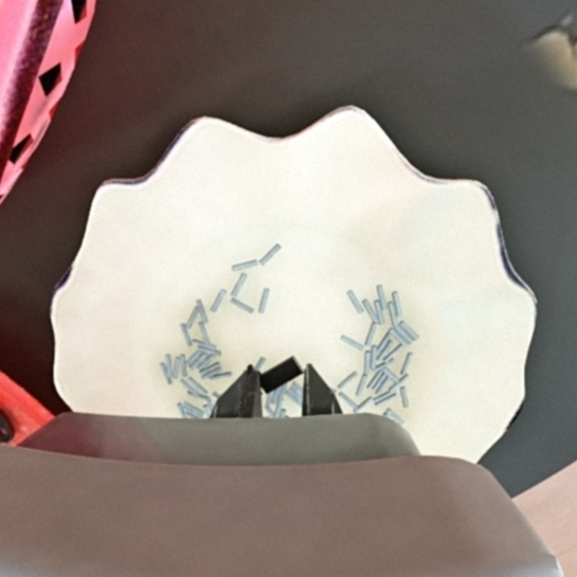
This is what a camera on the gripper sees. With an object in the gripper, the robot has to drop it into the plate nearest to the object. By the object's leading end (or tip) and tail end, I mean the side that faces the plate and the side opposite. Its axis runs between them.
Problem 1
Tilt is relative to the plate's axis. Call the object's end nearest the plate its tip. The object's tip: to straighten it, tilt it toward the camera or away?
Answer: Toward, by 7°.
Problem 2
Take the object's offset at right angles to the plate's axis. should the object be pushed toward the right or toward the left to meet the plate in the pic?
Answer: toward the right
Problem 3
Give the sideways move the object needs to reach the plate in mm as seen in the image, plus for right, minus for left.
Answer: +3 mm
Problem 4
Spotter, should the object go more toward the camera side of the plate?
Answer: No
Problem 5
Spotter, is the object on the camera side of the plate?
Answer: Yes
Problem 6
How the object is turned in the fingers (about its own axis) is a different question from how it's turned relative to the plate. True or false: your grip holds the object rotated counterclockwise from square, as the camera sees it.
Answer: True
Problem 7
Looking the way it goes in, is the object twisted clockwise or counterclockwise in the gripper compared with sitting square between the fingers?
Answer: It's twisted counterclockwise in the gripper.
